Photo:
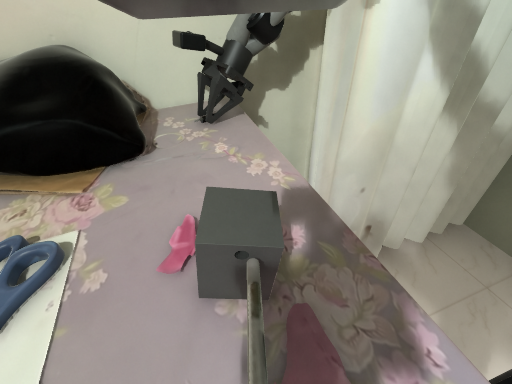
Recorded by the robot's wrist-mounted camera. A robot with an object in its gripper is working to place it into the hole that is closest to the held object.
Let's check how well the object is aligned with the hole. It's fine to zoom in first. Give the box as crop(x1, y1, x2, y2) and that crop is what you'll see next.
crop(200, 230, 300, 330)
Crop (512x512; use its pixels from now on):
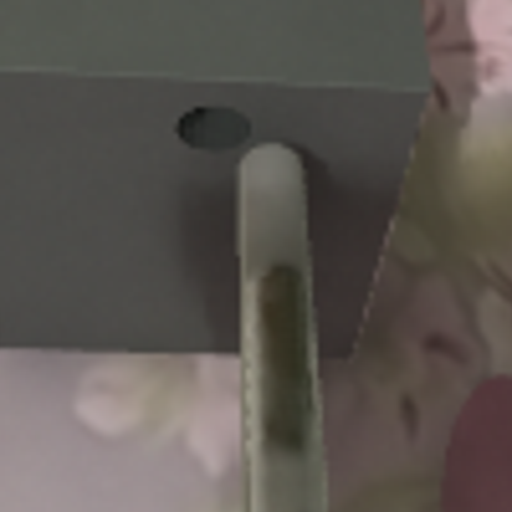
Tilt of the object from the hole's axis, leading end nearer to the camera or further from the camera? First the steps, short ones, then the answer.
If it were straight, the object would be seen about 55° from end-on
It's seen about 42° from end-on
Its rear end leans 55 - 42 = 13° nearer to the camera, so its leading end points further from the camera
So: further
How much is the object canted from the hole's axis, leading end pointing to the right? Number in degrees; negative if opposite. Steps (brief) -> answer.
Leading end at (270, 168)
30 mm back along its center line: (279, 368)
If it were straight, that would be at (275, 408)
The difference has a component of 2.4 px to the right
At about 9.46 px/mm, that's 2.4 / 9.46 = 0.3 mm
Its rear end leans asin(0.3 / 30) = 1° that way, so its leading end points to the left
So: -1
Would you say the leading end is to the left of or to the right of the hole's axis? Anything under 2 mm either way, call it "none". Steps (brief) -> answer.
Leading end at (270, 168), hole at (213, 128)
Gap along the axis ≈ 5.8 mm
Pushed straight in, it lands at (270, 129)
Its miss has a component of 56.3 px to the right
Scale that way ≈ 7.74 px/mm
Offset = 56.3 / 7.74 = 7.3 mm
So: right
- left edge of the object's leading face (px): (239, 168)
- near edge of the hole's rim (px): (213, 105)
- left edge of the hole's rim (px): (176, 129)
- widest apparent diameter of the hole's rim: 75 px
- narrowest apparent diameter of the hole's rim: 46 px
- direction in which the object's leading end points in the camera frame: [-0.04, -0.43, 0.90]
